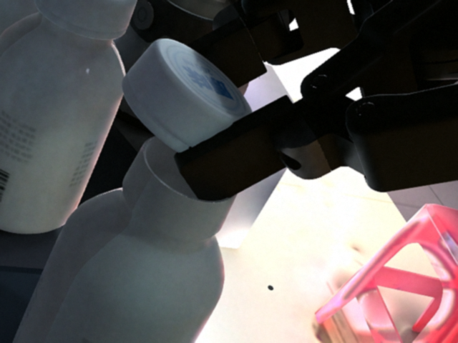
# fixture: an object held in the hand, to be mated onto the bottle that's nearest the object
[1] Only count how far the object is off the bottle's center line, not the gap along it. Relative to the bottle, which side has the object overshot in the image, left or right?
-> Left
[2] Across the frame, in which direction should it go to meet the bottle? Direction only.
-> right
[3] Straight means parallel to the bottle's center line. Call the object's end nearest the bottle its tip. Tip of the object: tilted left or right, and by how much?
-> Left by 13°
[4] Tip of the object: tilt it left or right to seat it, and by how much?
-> Right by 13°
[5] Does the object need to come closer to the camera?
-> Yes.
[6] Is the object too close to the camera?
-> No.
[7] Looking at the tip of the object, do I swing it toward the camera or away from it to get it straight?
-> Away
